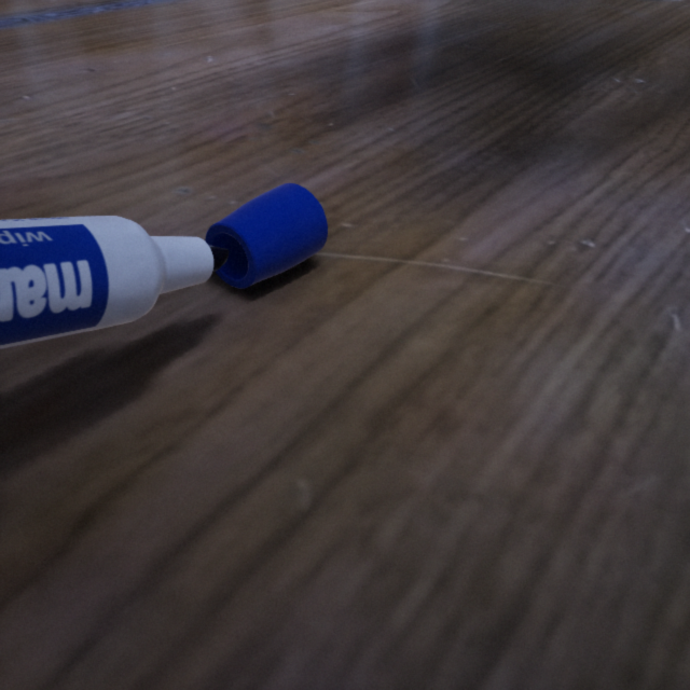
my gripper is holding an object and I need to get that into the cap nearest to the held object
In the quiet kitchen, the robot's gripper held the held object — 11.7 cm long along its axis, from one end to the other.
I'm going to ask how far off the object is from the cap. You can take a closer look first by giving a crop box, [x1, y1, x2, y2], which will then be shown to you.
[70, 150, 370, 450]
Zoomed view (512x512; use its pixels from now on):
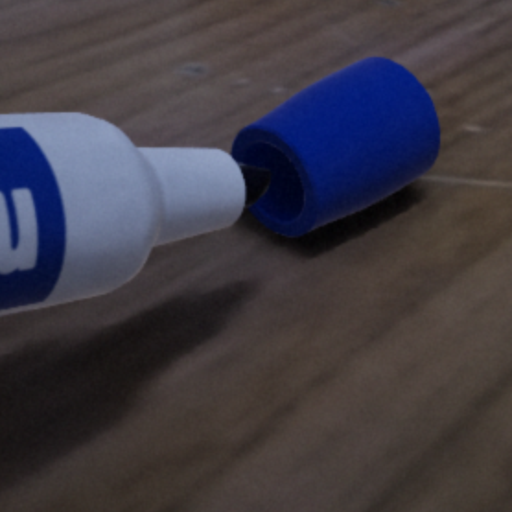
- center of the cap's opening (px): [271, 183]
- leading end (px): [268, 186]
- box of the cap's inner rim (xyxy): [241, 143, 302, 221]
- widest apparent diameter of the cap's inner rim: 85 px
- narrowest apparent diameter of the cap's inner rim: 51 px
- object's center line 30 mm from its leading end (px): [54, 212]
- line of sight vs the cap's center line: 53 deg
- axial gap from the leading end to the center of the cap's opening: 7 mm
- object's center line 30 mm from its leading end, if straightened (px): [58, 298]
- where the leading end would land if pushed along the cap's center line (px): [308, 164]
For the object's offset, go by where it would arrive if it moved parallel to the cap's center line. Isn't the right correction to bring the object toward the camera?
No
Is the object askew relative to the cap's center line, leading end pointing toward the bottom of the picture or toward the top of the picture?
down
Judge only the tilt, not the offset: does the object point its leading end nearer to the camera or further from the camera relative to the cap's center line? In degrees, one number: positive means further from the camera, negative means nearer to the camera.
11
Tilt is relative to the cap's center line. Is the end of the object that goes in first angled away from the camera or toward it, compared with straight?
away
